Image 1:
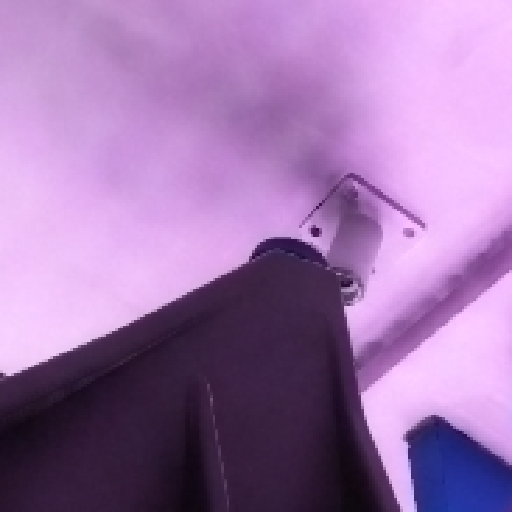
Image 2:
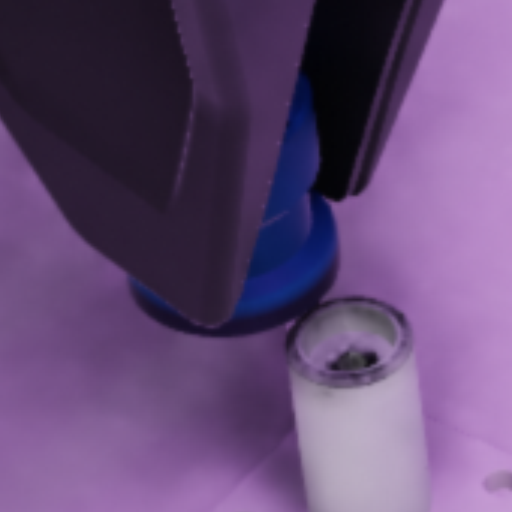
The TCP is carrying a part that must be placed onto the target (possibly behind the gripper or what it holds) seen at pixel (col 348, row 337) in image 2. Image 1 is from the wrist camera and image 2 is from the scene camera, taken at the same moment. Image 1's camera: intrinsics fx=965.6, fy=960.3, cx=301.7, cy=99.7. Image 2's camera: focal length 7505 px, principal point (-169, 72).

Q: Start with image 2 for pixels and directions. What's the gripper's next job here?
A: Move the part 6.8 mm to the right and 5.5 mm toward the viewer. Then push it straight on.
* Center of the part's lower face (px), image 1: (291, 269)
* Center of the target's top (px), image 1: (340, 288)
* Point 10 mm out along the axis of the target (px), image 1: (324, 330)
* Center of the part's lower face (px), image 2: (233, 270)
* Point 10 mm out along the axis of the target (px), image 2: (334, 225)
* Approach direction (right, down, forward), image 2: [0.14, 0.75, 0.65]
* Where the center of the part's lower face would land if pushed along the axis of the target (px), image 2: (237, 294)
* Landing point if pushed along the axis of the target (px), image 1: (295, 260)
